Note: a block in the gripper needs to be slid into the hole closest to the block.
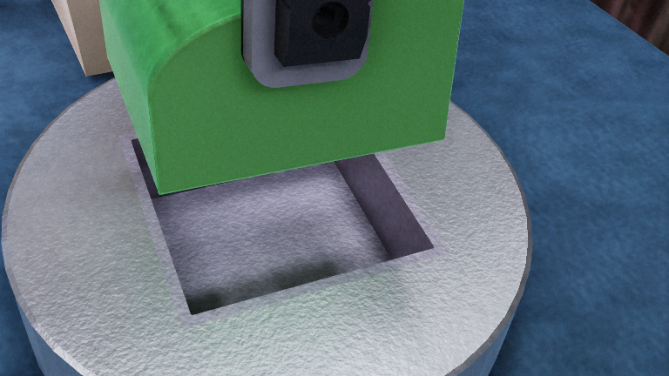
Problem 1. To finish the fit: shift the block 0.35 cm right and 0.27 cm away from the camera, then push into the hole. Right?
Not yet. Swing the block's back end 2 degrees right and 9 degrees toward the camera, pivoting on its bottom. Then make that move, and slide it straight in.
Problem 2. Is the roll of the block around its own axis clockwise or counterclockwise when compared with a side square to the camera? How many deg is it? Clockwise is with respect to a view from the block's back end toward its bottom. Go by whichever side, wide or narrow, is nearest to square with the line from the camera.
counterclockwise, 18 degrees
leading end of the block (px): (264, 96)
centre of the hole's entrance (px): (275, 191)
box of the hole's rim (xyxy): [130, 98, 434, 315]
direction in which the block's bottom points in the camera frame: [-0.04, 0.81, 0.58]
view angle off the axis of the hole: 45 degrees
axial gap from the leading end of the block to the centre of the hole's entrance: 3.42 cm
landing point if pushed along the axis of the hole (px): (262, 198)
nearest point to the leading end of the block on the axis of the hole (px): (279, 90)
